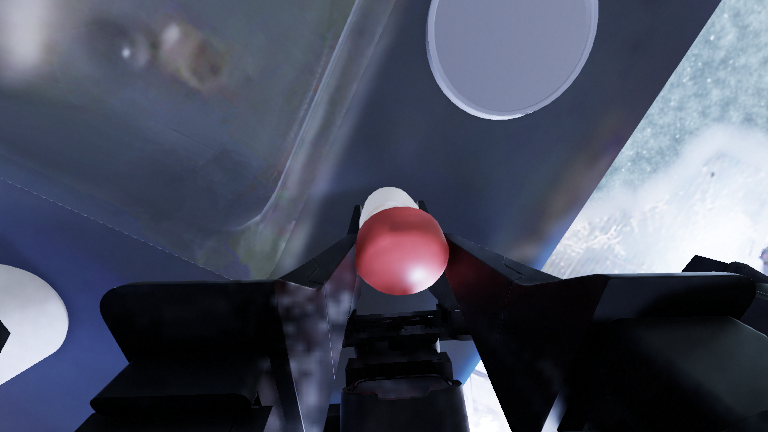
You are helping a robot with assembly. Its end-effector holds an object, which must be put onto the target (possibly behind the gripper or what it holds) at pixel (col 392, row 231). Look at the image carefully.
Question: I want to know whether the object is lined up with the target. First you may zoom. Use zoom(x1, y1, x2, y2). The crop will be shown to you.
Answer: zoom(330, 150, 470, 290)
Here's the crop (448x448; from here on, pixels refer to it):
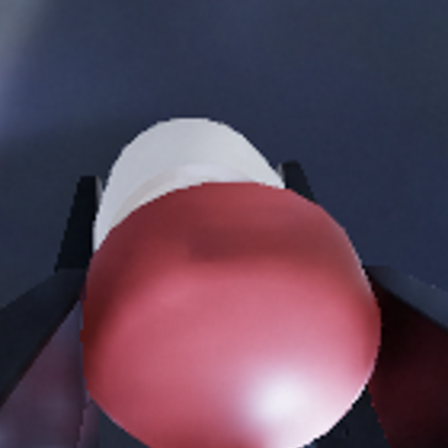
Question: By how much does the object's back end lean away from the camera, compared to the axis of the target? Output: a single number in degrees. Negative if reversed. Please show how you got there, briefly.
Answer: Leading end at (222, 298)
10 mm back along its center line: (229, 344)
If it were straight, that would be at (227, 321)
The difference has a component of 25.4 px farther from the camera
At about 6.79 px/mm, that's 25.4 / 6.79 = 3.7 mm
Its back end leans asin(3.7 / 10) = 22° that way, so its leading end points closer to the camera
Final answer: 22
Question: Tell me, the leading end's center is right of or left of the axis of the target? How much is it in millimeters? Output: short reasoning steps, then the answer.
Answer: Leading end at (222, 298), target at (200, 261)
Gap along the axis ≈ 16.8 mm
Pushed straight on, it lands at (214, 268)
Its miss has a component of 12.3 px right
Scale that way ≈ 5.75 px/mm
Offset = 12.3 / 5.75 = 2.1 mm
Final answer: 2.1 mm right
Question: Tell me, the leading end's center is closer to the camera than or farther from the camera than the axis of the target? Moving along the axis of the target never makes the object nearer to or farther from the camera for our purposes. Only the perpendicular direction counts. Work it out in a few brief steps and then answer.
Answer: Leading end at (222, 298), target at (200, 261)
Gap along the axis ≈ 16.8 mm
Pushed straight on, it lands at (214, 268)
Its miss has a component of 10.3 px farther from the camera
Scale that way ≈ 5.54 px/mm
Offset = 10.3 / 5.54 = 1.9 mm
Final answer: farther
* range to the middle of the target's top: 12.7 cm
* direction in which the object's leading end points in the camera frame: [-0.04, -0.55, 0.83]
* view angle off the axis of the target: 15°
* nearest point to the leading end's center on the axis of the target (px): (205, 290)
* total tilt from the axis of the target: 22°
